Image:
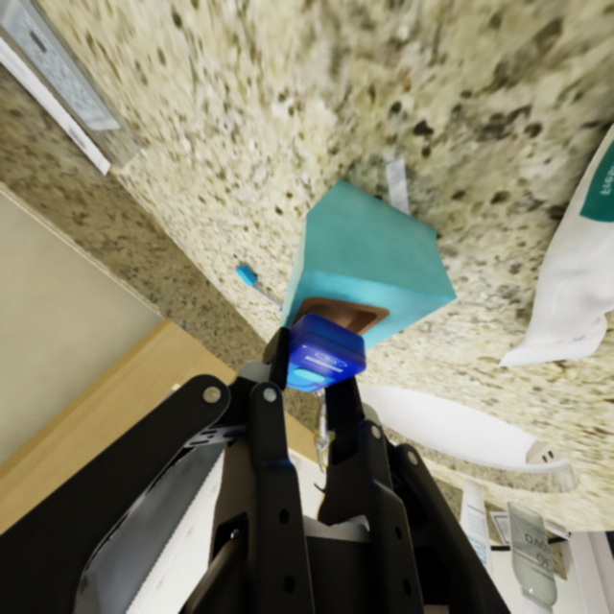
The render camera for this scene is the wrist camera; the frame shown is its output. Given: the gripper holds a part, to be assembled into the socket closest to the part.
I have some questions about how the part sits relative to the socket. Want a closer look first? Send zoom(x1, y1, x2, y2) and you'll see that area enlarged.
zoom(230, 260, 410, 440)
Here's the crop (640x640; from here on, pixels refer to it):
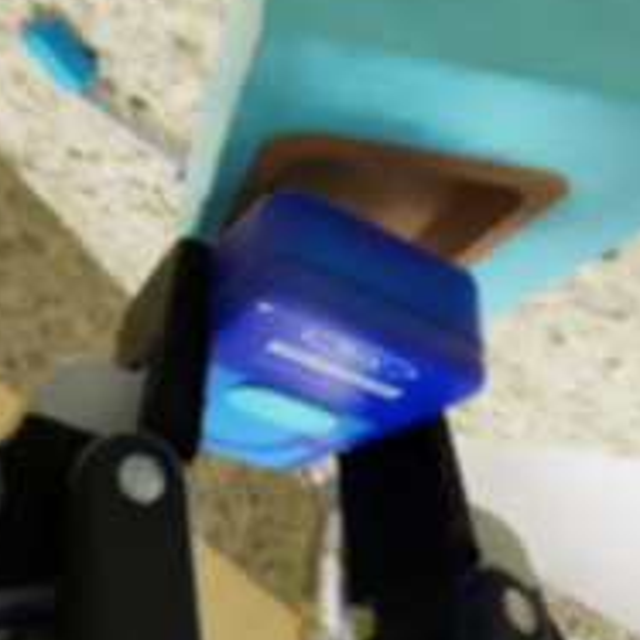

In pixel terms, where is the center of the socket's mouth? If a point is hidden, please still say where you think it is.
(352, 246)

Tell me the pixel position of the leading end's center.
(291, 301)

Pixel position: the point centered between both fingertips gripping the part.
(279, 320)

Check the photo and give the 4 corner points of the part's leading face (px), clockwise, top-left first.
(128, 322), (283, 171), (492, 276), (296, 386)

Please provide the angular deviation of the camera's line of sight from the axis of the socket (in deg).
66°

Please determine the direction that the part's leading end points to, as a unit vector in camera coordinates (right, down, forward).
[0.12, -0.74, 0.66]

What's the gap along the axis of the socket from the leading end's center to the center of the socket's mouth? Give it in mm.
10.9 mm

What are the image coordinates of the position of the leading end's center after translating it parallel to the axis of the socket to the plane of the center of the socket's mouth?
(292, 243)

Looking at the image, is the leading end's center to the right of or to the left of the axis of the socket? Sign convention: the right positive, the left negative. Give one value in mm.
-10.7

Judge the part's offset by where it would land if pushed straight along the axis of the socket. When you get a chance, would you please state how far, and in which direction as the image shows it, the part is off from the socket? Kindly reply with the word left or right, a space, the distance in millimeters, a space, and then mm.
left 10.7 mm

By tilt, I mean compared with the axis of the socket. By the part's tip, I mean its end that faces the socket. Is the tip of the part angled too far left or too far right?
Too far right

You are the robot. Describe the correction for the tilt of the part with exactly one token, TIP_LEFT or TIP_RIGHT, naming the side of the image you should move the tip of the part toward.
TIP_LEFT

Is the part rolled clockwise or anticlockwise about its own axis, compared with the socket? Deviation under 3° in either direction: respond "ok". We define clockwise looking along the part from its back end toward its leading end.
clockwise

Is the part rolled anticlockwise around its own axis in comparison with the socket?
no

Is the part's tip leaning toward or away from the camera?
It's leaning away from the camera.

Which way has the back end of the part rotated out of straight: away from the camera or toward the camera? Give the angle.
Toward the camera, 12°
